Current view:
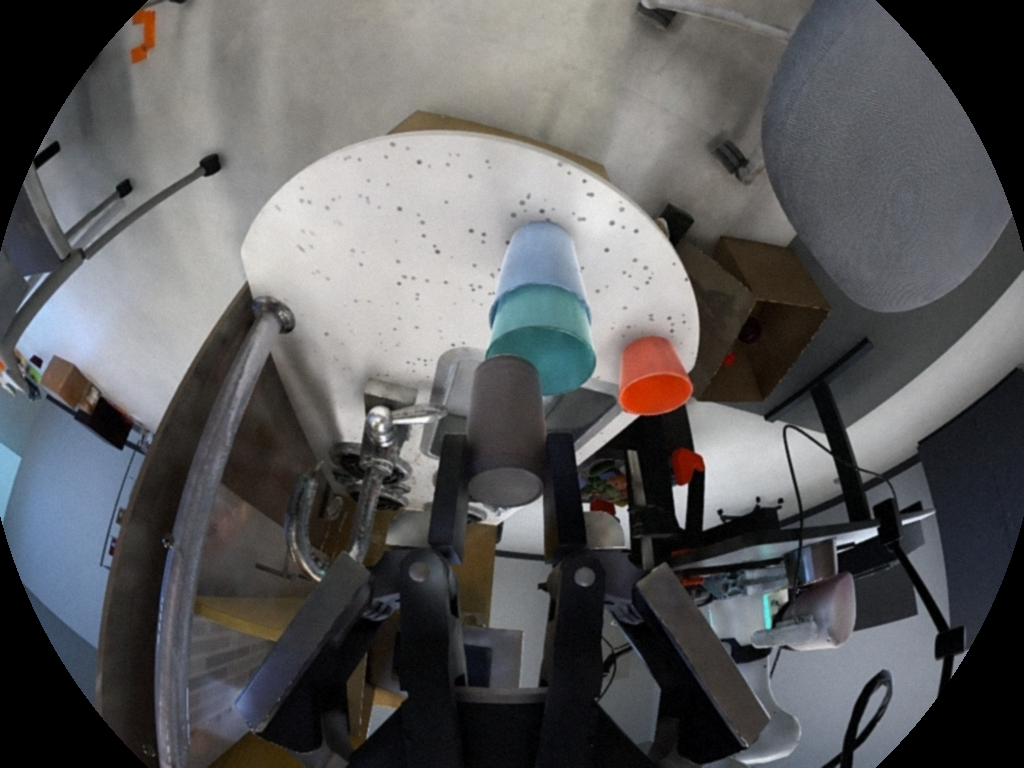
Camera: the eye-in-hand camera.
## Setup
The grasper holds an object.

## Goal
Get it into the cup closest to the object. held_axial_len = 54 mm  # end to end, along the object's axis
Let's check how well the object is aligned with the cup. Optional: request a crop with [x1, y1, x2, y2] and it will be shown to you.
[350, 220, 690, 560]
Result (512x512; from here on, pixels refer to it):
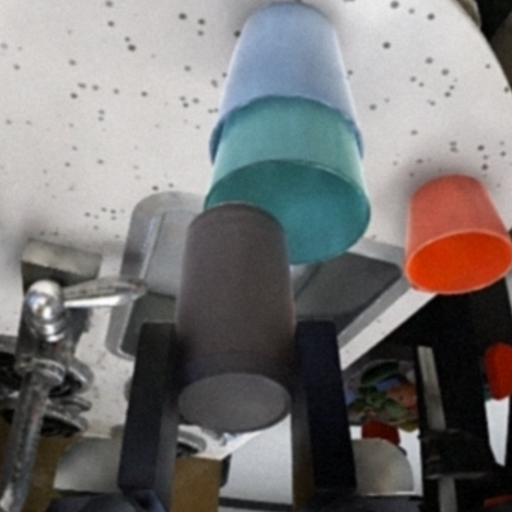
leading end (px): x=235, y=235
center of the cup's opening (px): x=286, y=218
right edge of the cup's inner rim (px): x=365, y=223
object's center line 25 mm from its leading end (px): x=235, y=303
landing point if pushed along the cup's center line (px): x=238, y=208
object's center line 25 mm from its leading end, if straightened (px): x=227, y=317
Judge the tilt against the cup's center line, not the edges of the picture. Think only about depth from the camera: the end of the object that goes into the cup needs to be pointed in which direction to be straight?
Toward the camera
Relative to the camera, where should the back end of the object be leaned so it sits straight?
Away from the camera
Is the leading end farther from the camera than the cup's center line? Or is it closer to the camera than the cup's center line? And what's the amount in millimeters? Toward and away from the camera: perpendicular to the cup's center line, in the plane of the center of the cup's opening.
3.0 mm closer
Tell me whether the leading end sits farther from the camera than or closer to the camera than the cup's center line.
closer
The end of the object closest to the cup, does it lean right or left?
It leans left.
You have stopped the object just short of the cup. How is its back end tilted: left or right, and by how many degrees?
Right, 4°
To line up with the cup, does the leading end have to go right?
yes
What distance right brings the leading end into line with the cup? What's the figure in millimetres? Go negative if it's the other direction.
14.0
